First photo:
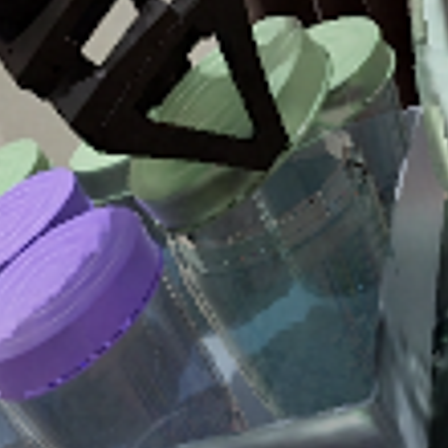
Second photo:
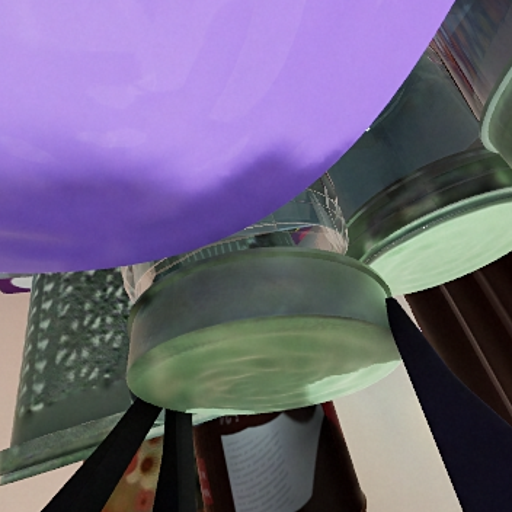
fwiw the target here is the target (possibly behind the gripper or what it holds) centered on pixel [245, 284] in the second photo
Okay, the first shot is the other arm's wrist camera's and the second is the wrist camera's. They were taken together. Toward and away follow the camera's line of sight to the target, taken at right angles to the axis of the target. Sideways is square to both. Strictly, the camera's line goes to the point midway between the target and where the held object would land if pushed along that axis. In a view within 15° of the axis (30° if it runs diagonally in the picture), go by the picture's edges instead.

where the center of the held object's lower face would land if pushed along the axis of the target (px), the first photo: x=255, y=178
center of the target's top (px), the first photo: x=256, y=179
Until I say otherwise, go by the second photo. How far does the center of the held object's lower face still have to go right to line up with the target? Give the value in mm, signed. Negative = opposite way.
-1.6
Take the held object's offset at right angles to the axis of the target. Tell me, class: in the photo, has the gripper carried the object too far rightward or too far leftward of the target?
It has carried it too far rightward.
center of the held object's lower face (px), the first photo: x=237, y=133
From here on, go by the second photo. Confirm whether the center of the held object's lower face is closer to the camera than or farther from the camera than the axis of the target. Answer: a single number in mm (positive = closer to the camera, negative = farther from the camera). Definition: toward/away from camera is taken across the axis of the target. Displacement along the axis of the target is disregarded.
0.5
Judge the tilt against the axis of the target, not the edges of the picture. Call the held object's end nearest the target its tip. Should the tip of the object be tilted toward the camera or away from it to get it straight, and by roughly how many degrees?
Toward the camera, 17.7°
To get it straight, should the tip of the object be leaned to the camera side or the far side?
Lean it 17.7° to the camera side.
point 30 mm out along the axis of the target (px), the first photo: x=232, y=117
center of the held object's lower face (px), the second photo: x=262, y=334
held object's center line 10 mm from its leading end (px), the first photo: x=222, y=117
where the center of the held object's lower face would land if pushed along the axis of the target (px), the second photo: x=248, y=282
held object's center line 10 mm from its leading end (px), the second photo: x=265, y=358
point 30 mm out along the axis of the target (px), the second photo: x=264, y=355
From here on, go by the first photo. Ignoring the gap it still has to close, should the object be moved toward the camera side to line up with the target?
Yes
